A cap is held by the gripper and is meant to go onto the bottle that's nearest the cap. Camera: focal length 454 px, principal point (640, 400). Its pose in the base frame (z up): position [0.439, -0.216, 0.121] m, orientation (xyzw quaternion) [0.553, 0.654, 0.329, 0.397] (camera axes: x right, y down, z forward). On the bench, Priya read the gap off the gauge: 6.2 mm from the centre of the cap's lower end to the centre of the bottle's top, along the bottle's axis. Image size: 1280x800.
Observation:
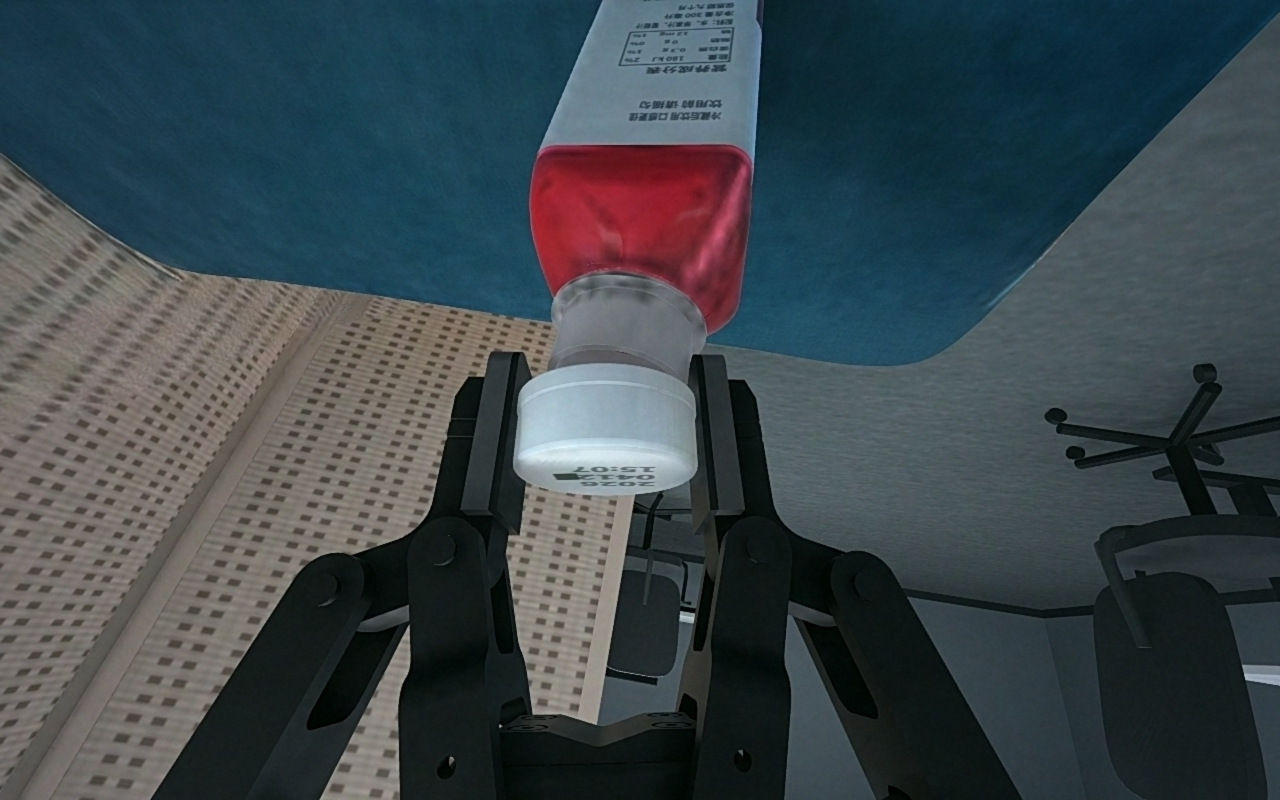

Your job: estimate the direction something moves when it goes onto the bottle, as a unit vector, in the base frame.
[0.00, 0.00, -1.00]

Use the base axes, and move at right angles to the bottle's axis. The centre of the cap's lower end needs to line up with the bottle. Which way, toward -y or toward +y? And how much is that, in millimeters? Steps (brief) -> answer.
Move to the right ≈ 1.0 mm, along [0.08, 1.00, 0.00]
Move away from the viewer ≈ 1.6 mm, along [1.00, -0.08, 0.00]
y: 1.0 × 1.0 + 1.6 × -0.08 = 0.9 mm
So: +y, 0.9 mm

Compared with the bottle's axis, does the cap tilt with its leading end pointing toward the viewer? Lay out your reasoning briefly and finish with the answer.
If it were straight, the cap would be seen about 64° from end-on
It's seen about 66° from end-on
Its tail end leans 66 - 64 = 2° away from the viewer, so its leading end points toward the viewer
So: Yes

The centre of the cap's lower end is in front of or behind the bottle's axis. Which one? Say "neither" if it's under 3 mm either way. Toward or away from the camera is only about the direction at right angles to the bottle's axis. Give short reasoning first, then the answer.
Leading end at (607, 404), bottle at (616, 386)
Gap along the axis ≈ 6.2 mm
Pushed straight on, it lands at (612, 382)
Its miss has a component of 3.2 px toward the viewer
Scale that way ≈ 2.04 px/mm
Offset = 3.2 / 2.04 = 1.6 mm
So: neither

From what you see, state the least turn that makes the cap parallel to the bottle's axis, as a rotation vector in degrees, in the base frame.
[10, -3, 0]

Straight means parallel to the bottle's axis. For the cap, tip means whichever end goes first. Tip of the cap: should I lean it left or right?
Right.

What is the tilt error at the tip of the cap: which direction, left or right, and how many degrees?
Left, 10°
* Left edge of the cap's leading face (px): (518, 400)
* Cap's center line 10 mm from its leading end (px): (607, 445)
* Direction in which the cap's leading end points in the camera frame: [-0.01, -0.91, 0.42]
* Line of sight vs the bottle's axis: 61°
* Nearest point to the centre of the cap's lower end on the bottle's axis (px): (611, 408)
